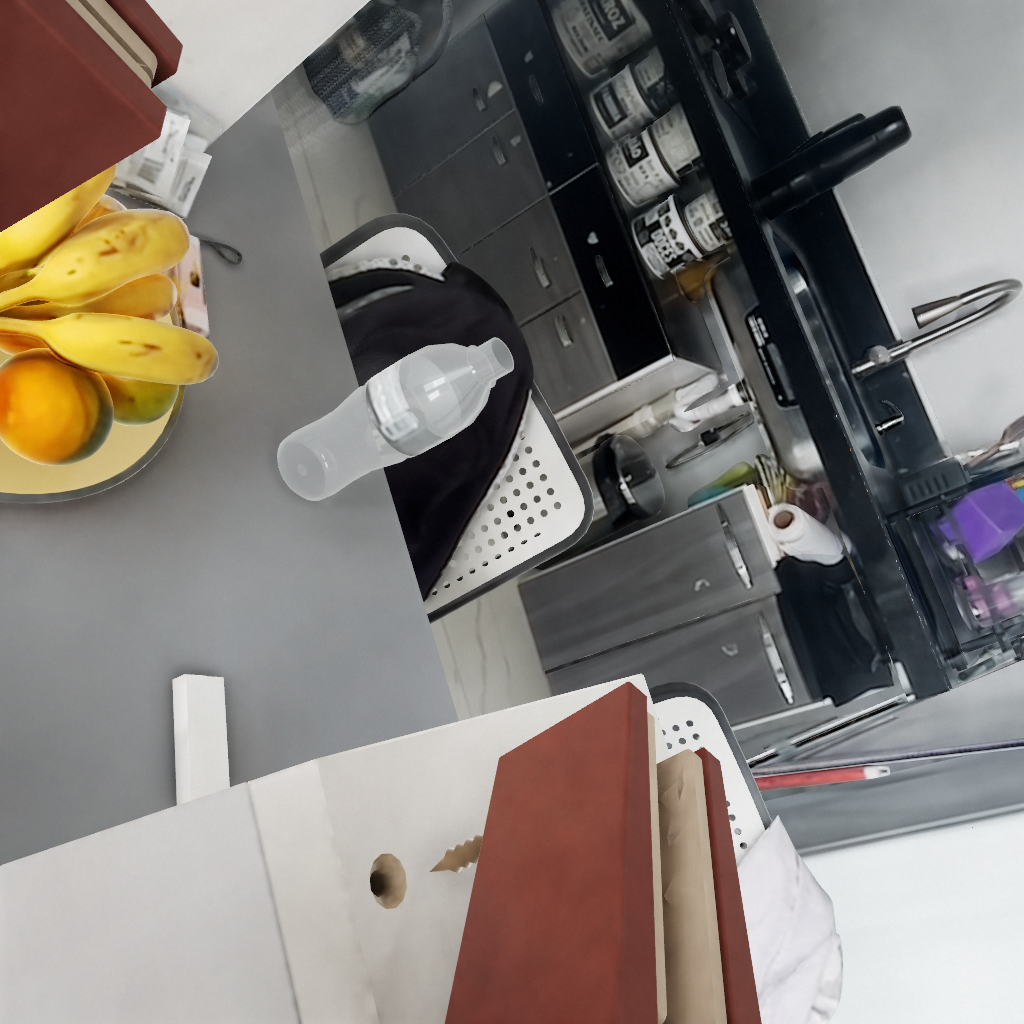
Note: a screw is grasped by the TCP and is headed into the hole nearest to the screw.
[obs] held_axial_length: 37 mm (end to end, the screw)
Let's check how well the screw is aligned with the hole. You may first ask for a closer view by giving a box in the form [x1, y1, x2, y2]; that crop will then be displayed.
[350, 790, 530, 970]
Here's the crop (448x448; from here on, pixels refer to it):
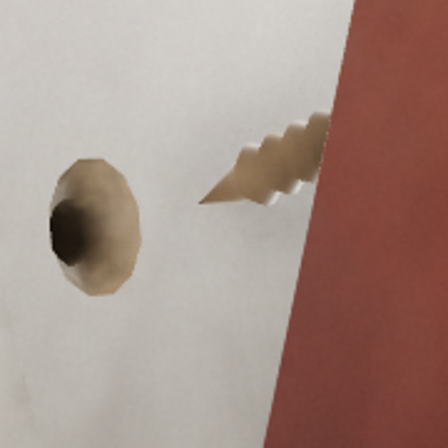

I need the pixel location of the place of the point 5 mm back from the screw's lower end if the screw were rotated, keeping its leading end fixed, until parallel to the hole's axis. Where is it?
[263, 188]

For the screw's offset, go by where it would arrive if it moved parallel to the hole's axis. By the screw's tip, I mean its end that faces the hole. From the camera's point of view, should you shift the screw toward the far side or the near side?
The near side

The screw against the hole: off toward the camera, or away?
away

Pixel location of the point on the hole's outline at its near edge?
[56, 235]

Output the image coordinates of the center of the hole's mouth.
[95, 226]

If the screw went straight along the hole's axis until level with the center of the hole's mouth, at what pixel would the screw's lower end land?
[126, 220]

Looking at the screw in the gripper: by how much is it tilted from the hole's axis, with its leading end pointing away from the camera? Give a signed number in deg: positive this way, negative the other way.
-2

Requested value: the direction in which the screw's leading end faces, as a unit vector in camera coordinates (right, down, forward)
[-0.76, 0.51, 0.40]

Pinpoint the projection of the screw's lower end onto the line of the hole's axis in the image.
[168, 209]

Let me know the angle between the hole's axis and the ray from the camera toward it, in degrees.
47°

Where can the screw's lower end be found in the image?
[198, 203]

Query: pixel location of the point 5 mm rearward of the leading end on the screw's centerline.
[260, 173]

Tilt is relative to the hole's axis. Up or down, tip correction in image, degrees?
Up 10°

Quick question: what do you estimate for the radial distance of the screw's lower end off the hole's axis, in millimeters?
3 mm
